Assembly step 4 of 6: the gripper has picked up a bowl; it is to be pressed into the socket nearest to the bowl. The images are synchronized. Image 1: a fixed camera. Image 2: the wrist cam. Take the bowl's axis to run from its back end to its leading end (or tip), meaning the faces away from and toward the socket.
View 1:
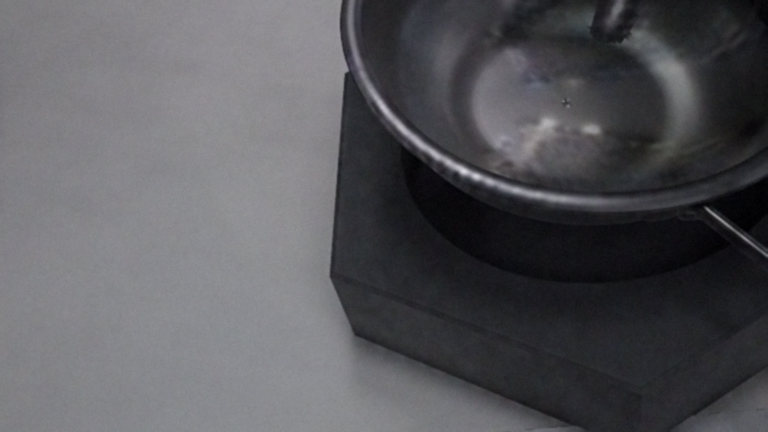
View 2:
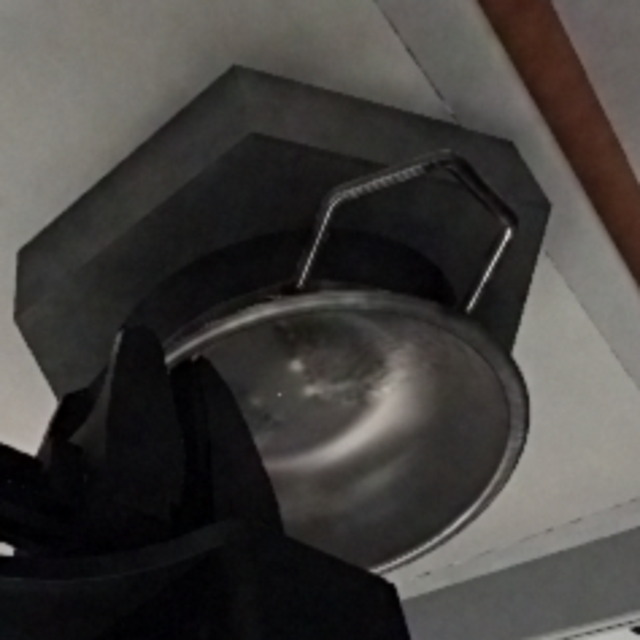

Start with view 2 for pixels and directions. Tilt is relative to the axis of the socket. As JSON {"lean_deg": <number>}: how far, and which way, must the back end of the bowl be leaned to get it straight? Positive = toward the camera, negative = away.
{"lean_deg": -10.4}

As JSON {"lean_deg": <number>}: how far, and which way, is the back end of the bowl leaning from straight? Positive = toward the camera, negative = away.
{"lean_deg": 10.4}

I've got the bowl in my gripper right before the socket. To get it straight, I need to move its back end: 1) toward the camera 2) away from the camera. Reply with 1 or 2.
2

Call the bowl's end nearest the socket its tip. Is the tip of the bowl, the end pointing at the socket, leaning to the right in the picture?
No

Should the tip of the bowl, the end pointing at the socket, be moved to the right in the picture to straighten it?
Yes

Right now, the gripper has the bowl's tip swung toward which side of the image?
Left

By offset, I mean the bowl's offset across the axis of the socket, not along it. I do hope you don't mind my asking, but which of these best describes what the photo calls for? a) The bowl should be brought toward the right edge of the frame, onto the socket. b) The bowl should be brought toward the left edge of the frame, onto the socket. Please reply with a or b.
a

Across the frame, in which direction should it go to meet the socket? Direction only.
right

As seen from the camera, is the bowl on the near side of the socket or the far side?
far

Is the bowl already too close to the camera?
No

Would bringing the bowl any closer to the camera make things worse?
No
